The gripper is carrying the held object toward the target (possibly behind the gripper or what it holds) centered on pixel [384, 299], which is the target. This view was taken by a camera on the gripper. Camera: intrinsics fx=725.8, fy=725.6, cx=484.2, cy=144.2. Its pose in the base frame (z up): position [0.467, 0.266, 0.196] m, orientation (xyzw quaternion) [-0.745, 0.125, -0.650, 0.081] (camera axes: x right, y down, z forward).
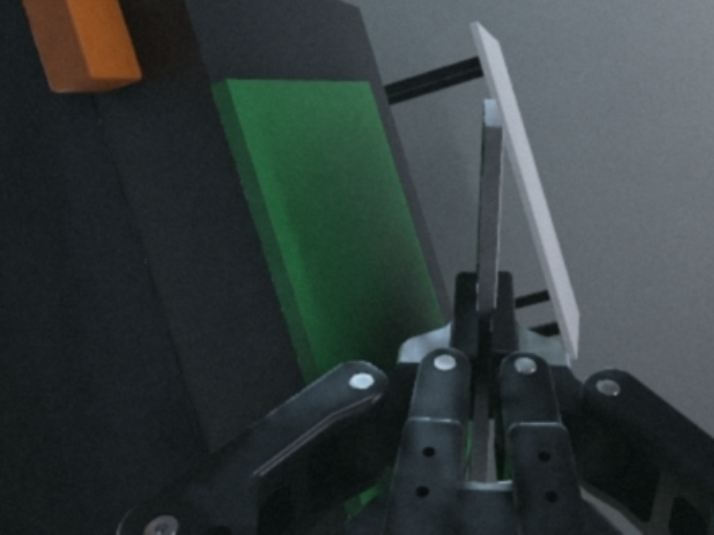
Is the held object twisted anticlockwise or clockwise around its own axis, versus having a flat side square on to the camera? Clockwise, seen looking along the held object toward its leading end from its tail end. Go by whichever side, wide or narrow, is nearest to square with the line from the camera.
Anticlockwise

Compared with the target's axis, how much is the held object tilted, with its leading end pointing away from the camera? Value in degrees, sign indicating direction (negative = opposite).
-12

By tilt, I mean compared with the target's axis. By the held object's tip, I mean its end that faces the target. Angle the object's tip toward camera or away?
away

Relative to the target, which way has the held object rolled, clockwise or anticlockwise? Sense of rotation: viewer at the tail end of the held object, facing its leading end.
Anticlockwise

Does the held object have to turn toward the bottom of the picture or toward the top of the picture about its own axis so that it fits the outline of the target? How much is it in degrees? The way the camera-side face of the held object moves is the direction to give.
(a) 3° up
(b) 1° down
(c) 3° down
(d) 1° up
a

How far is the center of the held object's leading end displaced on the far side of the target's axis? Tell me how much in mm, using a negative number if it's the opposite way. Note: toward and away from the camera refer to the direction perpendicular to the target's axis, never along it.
1.3

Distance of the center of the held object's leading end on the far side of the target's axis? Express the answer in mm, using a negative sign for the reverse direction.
1.3

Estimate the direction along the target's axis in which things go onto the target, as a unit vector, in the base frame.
[0.00, 0.00, -1.00]

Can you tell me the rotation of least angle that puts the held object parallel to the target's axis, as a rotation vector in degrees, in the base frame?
[-19, -8, 0]

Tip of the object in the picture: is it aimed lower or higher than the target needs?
higher

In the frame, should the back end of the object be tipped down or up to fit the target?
up

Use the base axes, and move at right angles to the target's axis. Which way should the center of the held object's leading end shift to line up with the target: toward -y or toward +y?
+y

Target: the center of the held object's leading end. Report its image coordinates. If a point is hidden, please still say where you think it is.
(476, 282)

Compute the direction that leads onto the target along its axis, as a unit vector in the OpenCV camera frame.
[-0.95, 0.28, 0.14]

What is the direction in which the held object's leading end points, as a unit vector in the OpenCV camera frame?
[-1.00, -0.04, -0.01]

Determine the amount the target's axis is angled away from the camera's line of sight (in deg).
71

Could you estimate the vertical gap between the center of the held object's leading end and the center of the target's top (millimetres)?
32.9

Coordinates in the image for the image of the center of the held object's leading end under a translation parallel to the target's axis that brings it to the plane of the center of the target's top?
(387, 306)
